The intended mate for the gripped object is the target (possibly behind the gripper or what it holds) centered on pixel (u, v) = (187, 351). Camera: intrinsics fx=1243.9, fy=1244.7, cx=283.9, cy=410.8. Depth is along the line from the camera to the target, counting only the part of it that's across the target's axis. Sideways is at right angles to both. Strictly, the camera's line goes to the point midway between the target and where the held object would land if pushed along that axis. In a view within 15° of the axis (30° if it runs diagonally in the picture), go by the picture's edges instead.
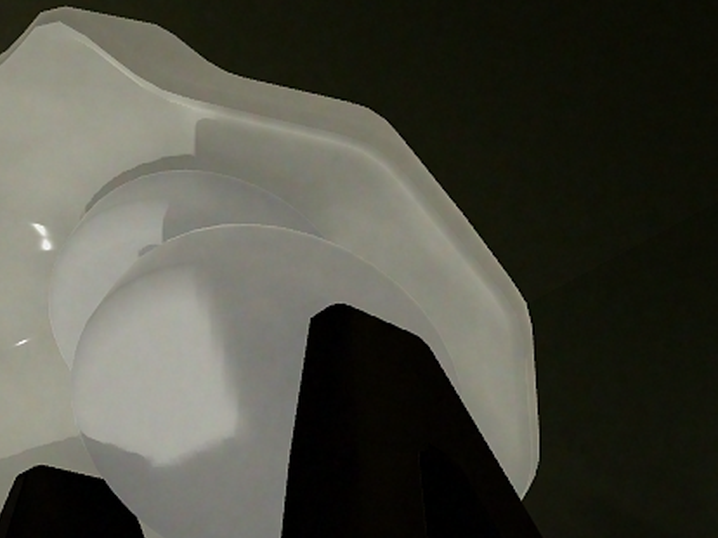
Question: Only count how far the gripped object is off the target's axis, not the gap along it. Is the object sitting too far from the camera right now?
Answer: No
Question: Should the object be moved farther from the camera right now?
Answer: Yes
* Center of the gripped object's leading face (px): [281, 380]
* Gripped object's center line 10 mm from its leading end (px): [255, 433]
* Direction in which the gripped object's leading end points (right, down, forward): [0.29, -0.60, 0.74]
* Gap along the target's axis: 18.1 mm
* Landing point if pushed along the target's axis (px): [320, 293]
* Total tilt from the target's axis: 2 degrees
